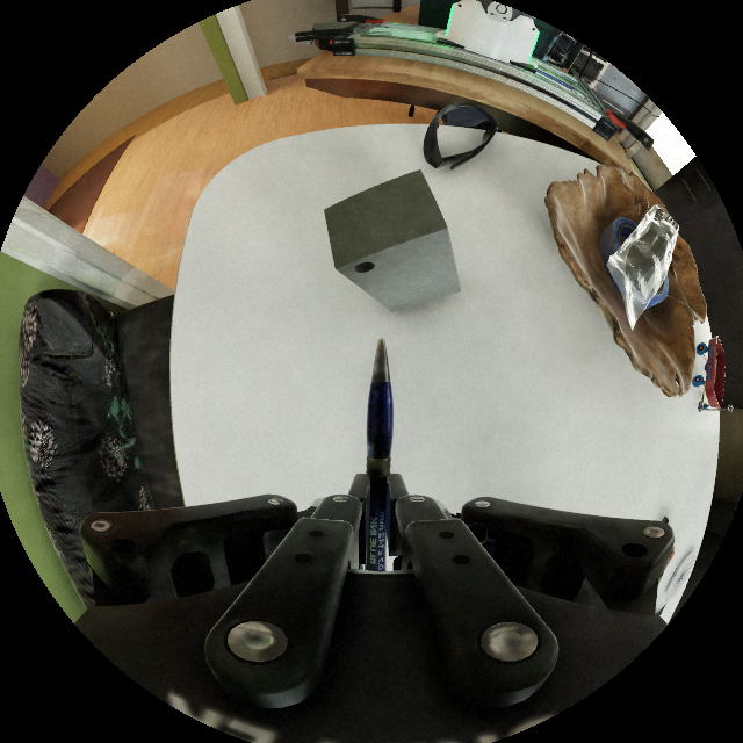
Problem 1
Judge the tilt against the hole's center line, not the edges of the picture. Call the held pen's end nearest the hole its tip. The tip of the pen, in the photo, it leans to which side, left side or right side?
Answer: right
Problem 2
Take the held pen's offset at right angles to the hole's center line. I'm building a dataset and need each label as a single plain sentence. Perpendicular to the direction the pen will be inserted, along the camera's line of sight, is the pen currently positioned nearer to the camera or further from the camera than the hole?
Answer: It is positioned further from the camera.
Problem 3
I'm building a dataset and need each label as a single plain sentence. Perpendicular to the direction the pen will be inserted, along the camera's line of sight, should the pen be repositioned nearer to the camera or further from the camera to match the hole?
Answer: It should be repositioned nearer to the camera.
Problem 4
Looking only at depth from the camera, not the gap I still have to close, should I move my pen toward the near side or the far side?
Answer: Toward the near side.
